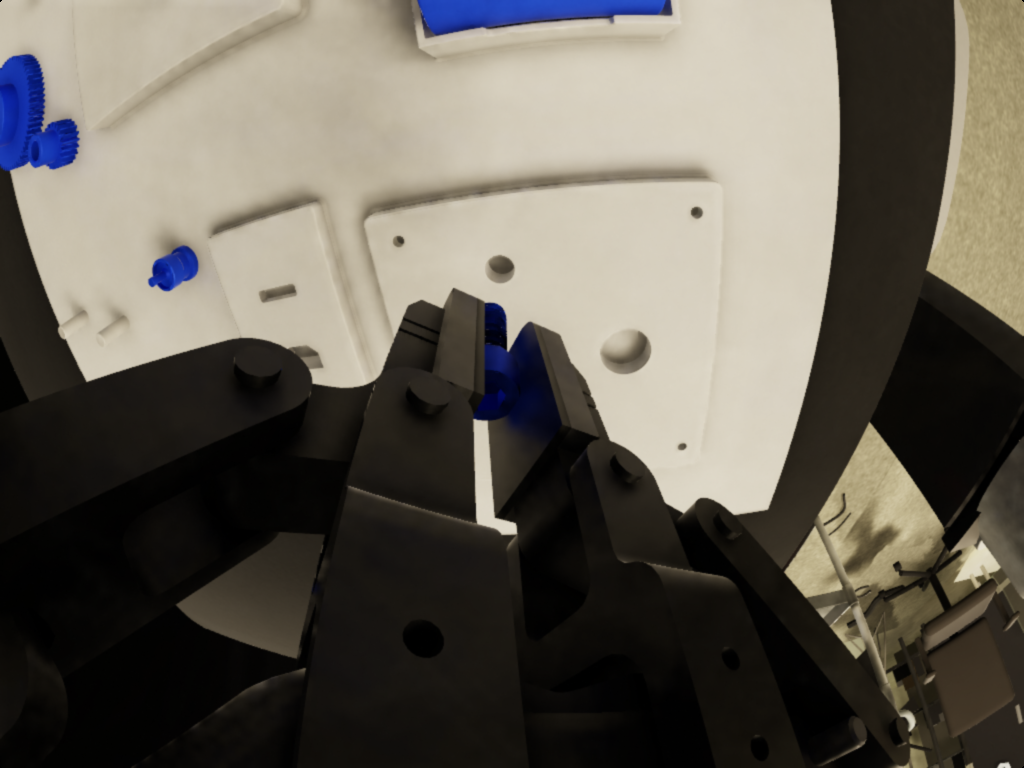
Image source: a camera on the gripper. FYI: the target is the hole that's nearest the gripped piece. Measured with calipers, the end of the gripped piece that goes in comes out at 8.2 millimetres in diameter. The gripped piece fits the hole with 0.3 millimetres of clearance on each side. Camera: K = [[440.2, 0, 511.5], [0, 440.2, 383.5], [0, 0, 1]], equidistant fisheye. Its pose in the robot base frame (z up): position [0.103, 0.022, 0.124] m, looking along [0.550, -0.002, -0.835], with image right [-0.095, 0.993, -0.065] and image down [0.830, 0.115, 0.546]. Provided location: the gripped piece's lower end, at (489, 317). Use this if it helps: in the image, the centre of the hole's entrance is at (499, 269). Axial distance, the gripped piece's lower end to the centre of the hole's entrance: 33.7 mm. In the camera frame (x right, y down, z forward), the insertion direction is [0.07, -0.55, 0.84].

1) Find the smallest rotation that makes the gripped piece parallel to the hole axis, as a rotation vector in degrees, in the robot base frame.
[5, -6, 0]
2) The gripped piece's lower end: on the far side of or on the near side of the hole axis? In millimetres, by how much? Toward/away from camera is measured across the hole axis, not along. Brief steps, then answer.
Leading end at (489, 317), hole at (499, 269)
Gap along the axis ≈ 33.7 mm
Pushed straight in, it lands at (501, 271)
Its miss has a component of 1.8 px to the far side
Scale that way ≈ 3.08 px/mm
Offset = 1.8 / 3.08 = 0.6 mm
So: 0.6 mm to the far side
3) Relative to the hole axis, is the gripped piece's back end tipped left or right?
right
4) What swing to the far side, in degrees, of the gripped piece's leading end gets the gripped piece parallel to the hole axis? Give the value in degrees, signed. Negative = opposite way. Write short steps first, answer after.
Leading end at (489, 317)
20 mm back along its center line: (486, 369)
If it were straight, that would be at (478, 359)
The difference has a component of 7.1 px to the far side
At about 4.33 px/mm, that's 7.1 / 4.33 = 1.6 mm
Its back end leans asin(1.6 / 20) = 5° that way, so its leading end points to the near side
So: 5
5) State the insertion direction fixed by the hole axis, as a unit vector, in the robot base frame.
[0.00, 0.00, -1.00]
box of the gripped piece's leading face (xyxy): [471, 302, 506, 332]
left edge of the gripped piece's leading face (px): (472, 313)
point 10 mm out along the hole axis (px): (496, 280)
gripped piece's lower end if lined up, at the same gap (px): (486, 314)
